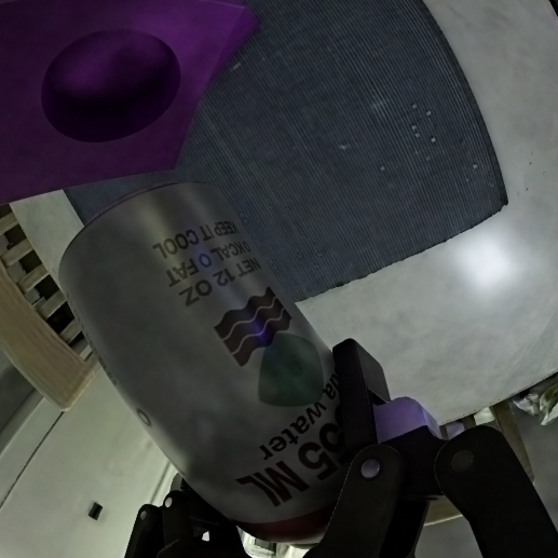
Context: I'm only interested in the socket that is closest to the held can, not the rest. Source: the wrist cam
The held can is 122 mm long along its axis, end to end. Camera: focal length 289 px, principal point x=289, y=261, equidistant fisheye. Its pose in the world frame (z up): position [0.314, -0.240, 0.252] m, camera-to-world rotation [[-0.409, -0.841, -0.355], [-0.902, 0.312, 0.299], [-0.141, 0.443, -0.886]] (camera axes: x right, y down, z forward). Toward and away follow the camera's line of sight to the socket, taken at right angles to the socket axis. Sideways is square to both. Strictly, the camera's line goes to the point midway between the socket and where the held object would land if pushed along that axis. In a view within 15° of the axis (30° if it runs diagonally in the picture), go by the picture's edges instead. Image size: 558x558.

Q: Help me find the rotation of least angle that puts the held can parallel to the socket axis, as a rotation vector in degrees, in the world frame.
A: [-6, 7, -9]
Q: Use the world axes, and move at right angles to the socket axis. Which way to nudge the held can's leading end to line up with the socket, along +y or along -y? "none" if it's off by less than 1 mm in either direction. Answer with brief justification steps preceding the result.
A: Move right ≈ -0.9 mm, along [-0.27, -0.70, -0.66]
Move to the far side ≈ -0.5 mm, along [-0.41, 0.70, -0.59]
y: -0.9 × -0.7 + -0.5 × 0.7 = 0.3 mm
So: none
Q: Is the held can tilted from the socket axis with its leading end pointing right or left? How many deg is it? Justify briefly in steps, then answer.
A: Leading end at x=135, y=230
50 mm back along its center line: x=210, y=352
If it were straight, that would be at x=181, y=367
The difference has a component of 32.6 px right
At about 2.96 px/mm, that's 32.6 / 2.96 = 11.0 mm
Its tail end leans asin(11.0 / 50) = 13° that way, so its leading end points left
So: 13° left
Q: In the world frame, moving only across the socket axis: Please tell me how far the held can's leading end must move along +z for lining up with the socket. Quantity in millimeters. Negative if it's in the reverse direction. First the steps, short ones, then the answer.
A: Move right ≈ -0.9 mm, along [-0.27, -0.70, -0.66]
Move to the far side ≈ -0.5 mm, along [-0.41, 0.70, -0.59]
z: -0.9 × -0.66 + -0.5 × -0.59 = 0.9 mm
So: +0.9
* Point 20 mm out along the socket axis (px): x=112, y=119
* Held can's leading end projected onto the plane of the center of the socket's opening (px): x=112, y=93
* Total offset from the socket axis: 1.1 mm
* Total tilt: 13°
